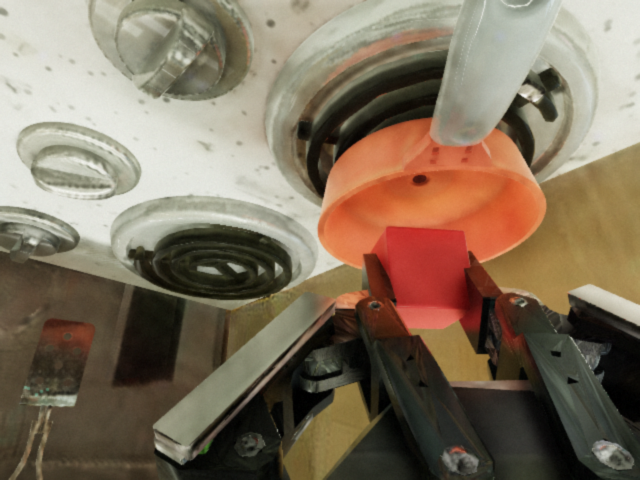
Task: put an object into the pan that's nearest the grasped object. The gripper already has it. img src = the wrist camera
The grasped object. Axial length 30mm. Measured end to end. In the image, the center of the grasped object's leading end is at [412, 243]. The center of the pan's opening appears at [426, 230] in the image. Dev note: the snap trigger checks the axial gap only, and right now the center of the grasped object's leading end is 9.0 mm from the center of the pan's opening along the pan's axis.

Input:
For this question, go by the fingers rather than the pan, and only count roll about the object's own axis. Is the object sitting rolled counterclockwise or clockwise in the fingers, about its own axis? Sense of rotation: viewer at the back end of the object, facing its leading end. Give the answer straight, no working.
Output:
Clockwise

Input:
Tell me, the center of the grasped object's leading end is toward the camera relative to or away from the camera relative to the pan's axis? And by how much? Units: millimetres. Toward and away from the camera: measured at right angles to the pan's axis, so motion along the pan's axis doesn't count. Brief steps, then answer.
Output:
Leading end at [412, 243], pan at [426, 230]
Gap along the axis ≈ 9.0 mm
Pushed straight in, it lands at [410, 223]
Its miss has a component of 8.4 px toward the camera
Scale that way ≈ 1.18 px/mm
Offset = 8.4 / 1.18 = 7.1 mm
=> Toward, 7.1 mm

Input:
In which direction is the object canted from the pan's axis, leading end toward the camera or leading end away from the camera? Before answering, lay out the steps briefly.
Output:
Leading end at [412, 243]
20 mm back along its center line: [418, 293]
If it were straight, that would be at [417, 292]
The difference has a component of 0.9 px away from the camera
At about 0.95 px/mm, that's 0.9 / 0.95 = 0.9 mm
Its back end leans asin(0.9 / 20) = 3° that way, so its leading end points toward the camera
=> Toward

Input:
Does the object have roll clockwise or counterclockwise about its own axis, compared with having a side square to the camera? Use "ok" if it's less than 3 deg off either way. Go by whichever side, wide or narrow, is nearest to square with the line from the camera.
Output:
Clockwise

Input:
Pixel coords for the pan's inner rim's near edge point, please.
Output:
[421, 170]

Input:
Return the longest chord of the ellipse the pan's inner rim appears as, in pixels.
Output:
214 px

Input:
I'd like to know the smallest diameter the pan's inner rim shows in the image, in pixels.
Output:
99 px

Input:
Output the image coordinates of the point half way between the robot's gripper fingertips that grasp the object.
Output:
[414, 274]

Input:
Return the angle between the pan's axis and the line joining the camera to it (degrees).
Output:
62 deg

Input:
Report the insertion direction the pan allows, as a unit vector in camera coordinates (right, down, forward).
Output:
[0.00, -0.89, 0.46]
